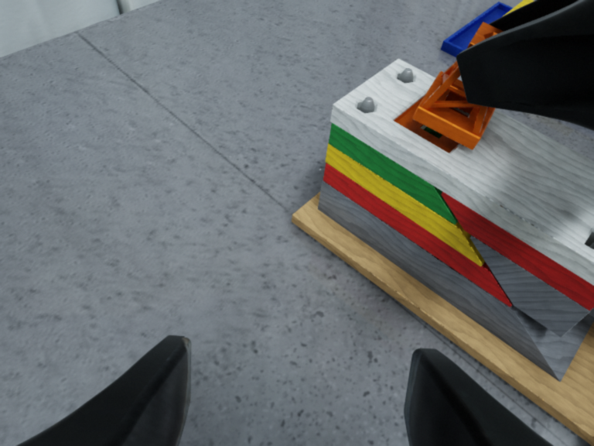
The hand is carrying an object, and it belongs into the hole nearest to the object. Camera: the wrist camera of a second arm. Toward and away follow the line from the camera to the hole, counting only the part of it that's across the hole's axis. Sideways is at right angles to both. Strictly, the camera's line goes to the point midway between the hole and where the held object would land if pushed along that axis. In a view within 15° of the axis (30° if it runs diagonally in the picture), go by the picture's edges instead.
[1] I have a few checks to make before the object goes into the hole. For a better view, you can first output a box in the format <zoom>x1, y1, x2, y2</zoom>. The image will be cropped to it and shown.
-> <zoom>310, 40, 510, 240</zoom>
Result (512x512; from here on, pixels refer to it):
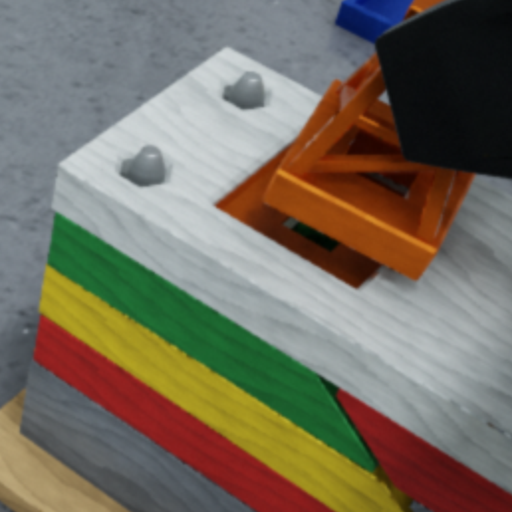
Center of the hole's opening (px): (328, 203)
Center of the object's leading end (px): (364, 193)
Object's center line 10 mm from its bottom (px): (389, 152)
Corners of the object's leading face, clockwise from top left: (318, 110), (465, 184), (415, 285), (258, 203)
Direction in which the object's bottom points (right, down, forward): [-0.16, 0.53, 0.84]
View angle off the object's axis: 51°
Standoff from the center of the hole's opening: 5.7 mm
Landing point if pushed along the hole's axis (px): (354, 218)
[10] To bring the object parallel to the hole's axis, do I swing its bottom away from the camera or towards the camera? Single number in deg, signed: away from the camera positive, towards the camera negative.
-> -3
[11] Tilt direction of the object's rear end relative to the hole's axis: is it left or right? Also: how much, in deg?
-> Right, 7°
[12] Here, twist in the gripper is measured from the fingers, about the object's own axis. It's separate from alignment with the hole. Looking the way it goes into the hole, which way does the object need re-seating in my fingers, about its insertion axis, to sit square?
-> Clockwise
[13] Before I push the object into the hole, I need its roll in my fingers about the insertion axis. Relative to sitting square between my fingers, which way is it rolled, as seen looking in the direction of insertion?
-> Counterclockwise
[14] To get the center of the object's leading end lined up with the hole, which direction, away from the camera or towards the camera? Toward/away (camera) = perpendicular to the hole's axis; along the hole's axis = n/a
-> Away
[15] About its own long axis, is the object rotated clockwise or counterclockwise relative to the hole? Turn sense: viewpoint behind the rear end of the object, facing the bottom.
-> Counterclockwise
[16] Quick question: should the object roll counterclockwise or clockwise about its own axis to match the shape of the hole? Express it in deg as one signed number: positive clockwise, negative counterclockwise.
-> 12
